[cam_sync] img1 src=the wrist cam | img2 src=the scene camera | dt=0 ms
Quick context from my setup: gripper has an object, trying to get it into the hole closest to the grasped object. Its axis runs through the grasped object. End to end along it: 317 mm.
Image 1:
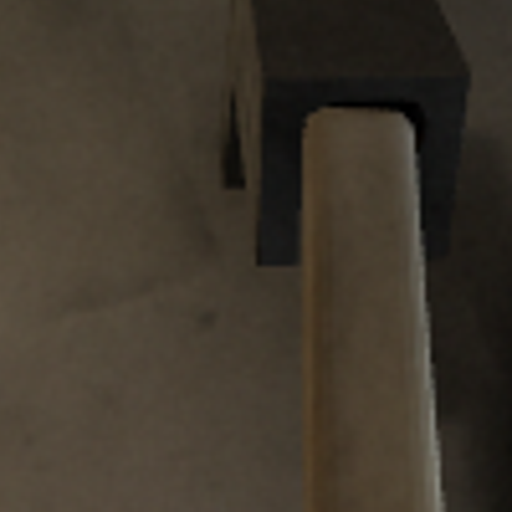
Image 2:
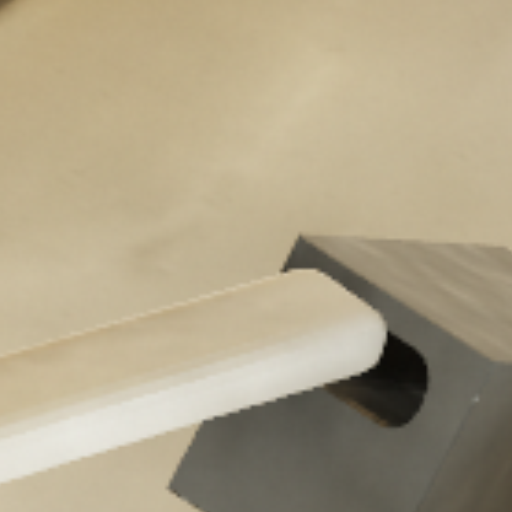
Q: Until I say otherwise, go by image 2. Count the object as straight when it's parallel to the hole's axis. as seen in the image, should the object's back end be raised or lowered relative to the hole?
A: it should be raised.
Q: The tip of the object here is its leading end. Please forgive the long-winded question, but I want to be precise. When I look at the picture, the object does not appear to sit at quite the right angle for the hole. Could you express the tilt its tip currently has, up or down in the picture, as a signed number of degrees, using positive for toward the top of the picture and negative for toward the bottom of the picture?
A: +14°
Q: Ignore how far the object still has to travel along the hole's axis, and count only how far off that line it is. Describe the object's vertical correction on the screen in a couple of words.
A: Move it down
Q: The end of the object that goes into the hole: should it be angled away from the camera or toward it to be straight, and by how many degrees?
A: Away from the camera, 14°
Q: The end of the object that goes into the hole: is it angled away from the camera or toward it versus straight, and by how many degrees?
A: Toward the camera, 14°
